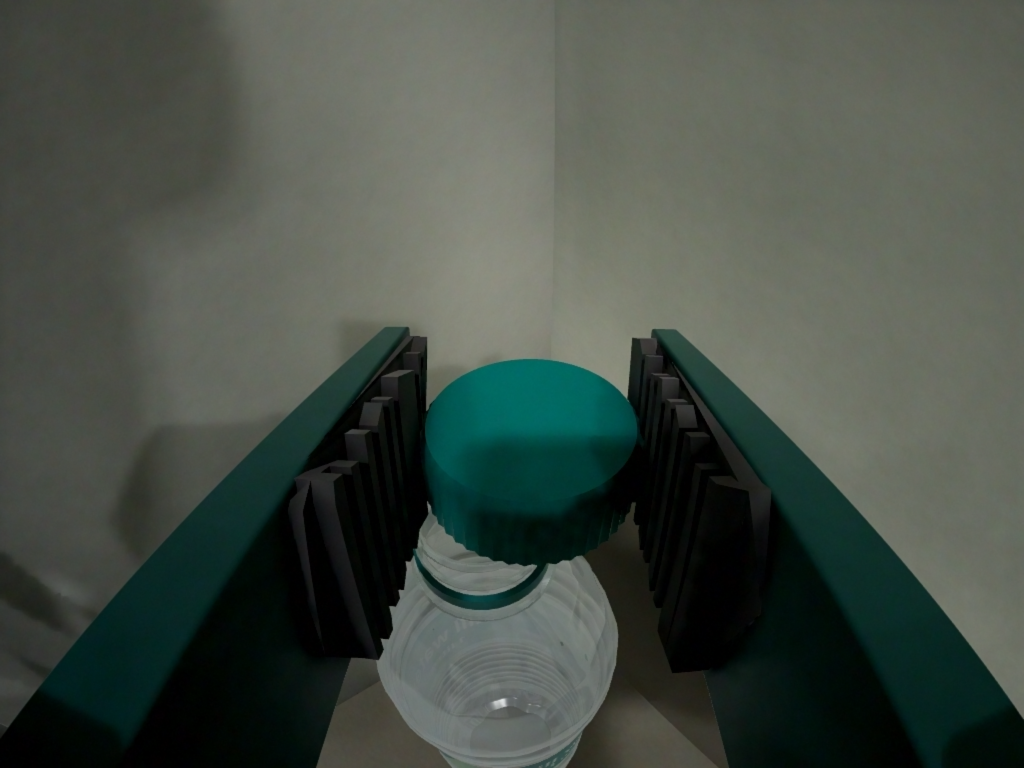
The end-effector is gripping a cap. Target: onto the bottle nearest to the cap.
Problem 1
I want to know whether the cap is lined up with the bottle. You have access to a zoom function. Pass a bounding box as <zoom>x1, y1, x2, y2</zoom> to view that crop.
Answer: <zoom>270, 288, 750, 768</zoom>
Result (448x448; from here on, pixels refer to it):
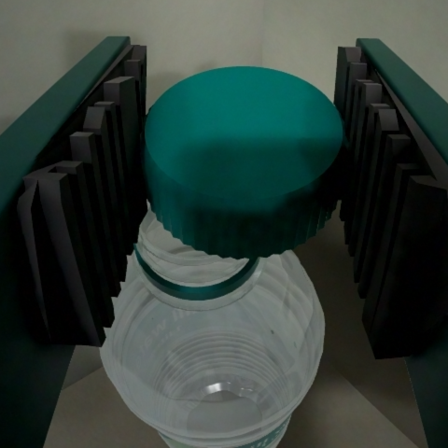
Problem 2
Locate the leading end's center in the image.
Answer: x=243, y=177
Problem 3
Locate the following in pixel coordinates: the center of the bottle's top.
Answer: x=193, y=206
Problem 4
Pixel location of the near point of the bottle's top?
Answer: x=195, y=264
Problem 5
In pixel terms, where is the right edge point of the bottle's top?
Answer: x=260, y=201
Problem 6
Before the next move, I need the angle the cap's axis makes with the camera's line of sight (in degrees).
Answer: 42.0°
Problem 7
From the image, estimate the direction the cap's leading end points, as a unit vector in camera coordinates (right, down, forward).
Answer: [0.02, 0.79, 0.61]
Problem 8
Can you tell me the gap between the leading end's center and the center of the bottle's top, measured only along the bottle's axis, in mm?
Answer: 21.9 mm
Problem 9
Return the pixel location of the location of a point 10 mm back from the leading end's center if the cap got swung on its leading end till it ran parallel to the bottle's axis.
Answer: x=243, y=135
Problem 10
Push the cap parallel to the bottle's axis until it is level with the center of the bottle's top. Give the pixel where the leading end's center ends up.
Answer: x=242, y=246
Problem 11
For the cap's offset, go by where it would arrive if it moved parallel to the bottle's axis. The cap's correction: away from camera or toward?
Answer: Away from the camera.
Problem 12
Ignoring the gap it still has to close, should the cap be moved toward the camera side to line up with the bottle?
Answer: No
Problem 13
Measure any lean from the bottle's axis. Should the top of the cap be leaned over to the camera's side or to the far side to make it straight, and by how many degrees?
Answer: To the camera's side, 2.8 degrees.
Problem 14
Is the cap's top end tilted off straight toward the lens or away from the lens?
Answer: Away from the lens, 2.8 degrees.
